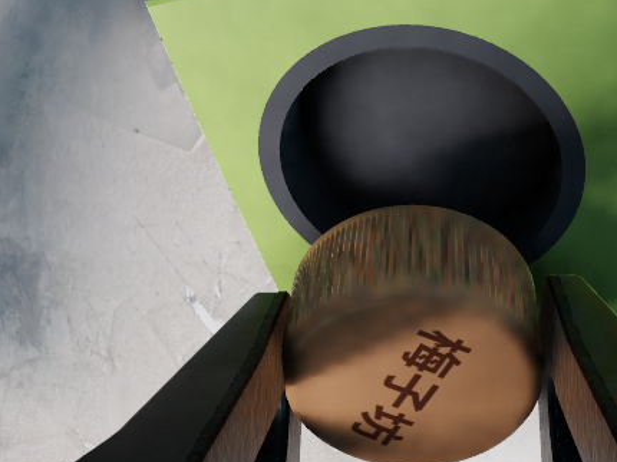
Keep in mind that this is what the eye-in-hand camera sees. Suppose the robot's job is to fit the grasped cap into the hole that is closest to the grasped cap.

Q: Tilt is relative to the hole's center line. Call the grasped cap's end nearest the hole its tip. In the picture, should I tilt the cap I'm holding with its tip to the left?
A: No

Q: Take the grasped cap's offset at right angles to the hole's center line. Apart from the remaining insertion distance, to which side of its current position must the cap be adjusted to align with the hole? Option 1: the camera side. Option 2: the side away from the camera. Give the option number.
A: 1

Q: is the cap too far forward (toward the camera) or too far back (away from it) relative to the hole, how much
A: too far back, 17.3 mm

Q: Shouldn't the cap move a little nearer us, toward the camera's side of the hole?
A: Yes

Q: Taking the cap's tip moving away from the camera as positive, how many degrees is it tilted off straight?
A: 8°
